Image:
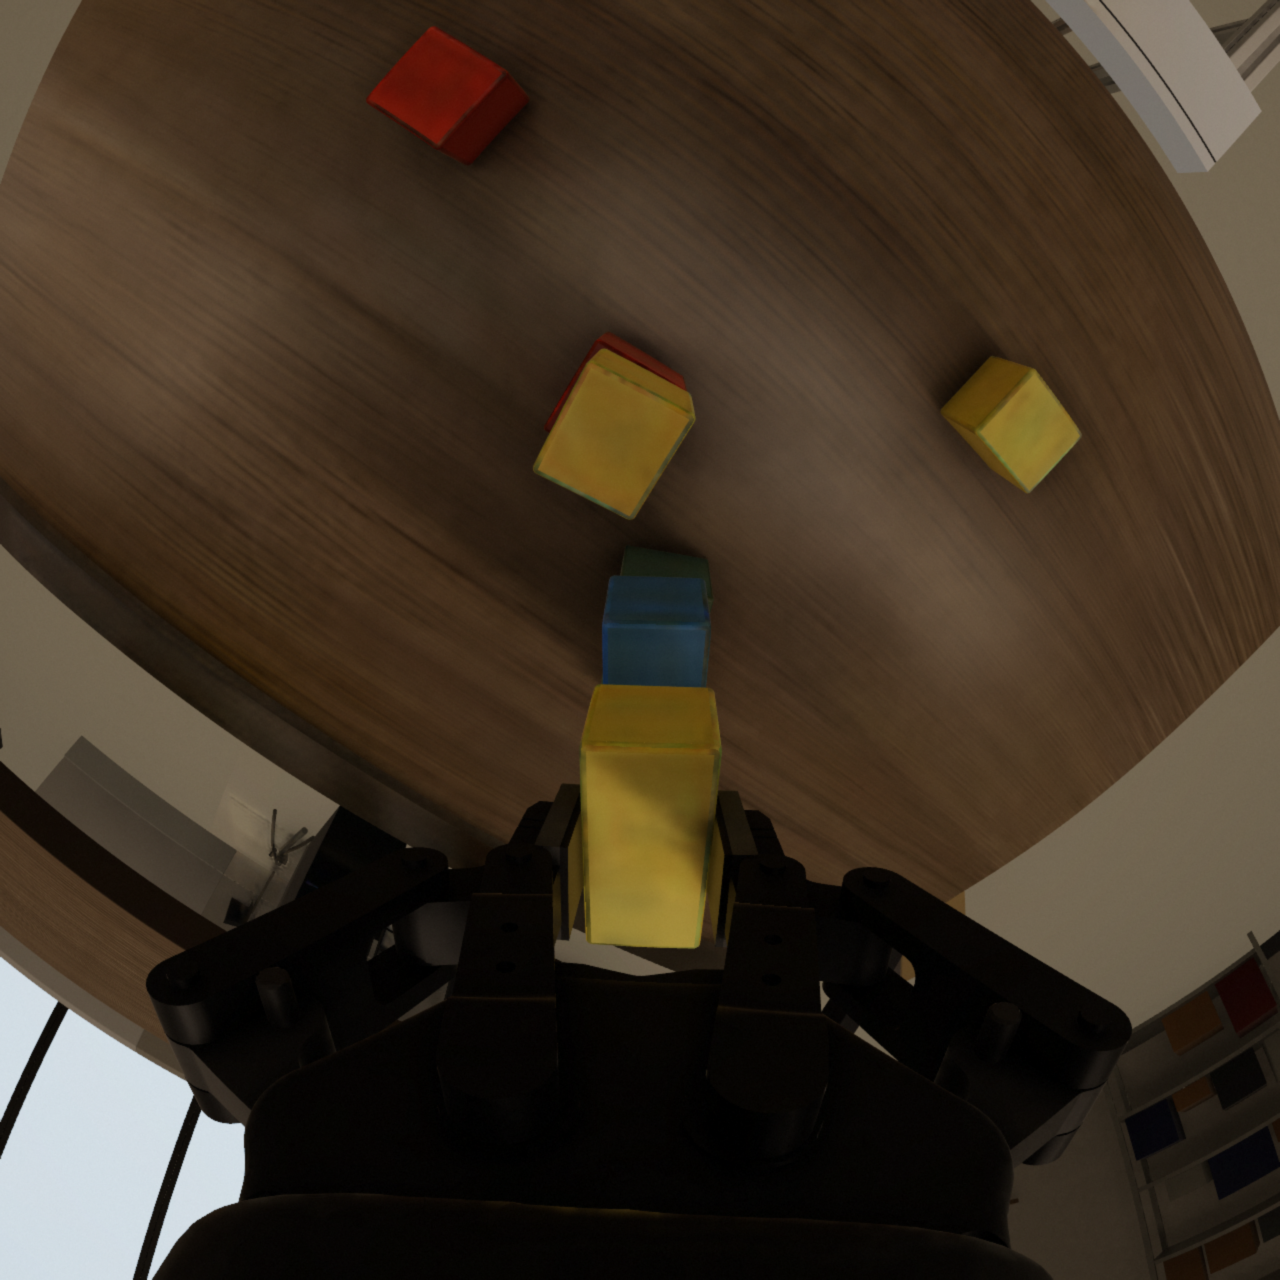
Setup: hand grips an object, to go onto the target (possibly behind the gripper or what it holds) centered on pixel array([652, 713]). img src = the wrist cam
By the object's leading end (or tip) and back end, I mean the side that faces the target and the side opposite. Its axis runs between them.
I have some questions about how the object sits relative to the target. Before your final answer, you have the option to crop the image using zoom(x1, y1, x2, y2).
zoom(460, 470, 870, 880)
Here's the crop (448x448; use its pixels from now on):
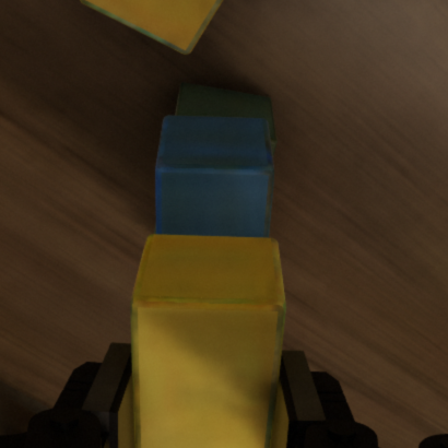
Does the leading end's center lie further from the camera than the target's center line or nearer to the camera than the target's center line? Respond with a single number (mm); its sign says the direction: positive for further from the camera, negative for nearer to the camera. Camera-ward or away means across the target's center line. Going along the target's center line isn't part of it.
4.5
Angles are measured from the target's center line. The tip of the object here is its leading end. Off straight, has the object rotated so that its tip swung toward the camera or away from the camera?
Away from the camera
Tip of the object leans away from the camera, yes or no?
Yes
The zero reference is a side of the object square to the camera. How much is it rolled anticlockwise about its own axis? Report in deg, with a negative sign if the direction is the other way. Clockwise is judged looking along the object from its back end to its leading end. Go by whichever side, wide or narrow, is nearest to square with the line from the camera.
0
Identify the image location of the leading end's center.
(207, 349)
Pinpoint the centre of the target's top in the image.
(210, 265)
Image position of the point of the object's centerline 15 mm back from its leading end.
(206, 387)
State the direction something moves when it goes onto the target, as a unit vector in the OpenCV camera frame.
[0.04, -0.53, 0.85]
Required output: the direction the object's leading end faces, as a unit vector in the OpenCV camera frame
[0.04, -0.36, 0.93]
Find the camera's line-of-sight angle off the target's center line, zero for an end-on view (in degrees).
39
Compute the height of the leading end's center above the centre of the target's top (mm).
26.6
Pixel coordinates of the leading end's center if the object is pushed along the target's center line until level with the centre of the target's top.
(210, 278)
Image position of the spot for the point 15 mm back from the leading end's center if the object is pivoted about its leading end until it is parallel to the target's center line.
(205, 396)
